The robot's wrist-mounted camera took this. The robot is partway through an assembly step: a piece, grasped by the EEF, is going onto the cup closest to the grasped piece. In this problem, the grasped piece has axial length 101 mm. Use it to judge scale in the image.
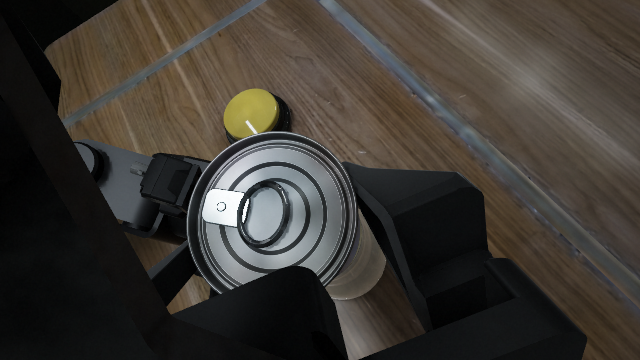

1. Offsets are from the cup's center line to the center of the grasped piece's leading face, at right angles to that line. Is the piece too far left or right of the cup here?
left

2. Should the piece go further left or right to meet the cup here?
right

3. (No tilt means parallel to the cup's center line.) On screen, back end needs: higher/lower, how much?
Higher, 6°

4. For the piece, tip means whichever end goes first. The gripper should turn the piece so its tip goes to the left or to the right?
So the tip goes to the right.

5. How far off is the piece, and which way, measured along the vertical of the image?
1.7 mm toward the top

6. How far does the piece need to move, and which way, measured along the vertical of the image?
1.7 mm toward the bottom

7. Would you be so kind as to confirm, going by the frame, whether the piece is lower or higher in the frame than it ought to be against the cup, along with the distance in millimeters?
Higher, 1.7 mm
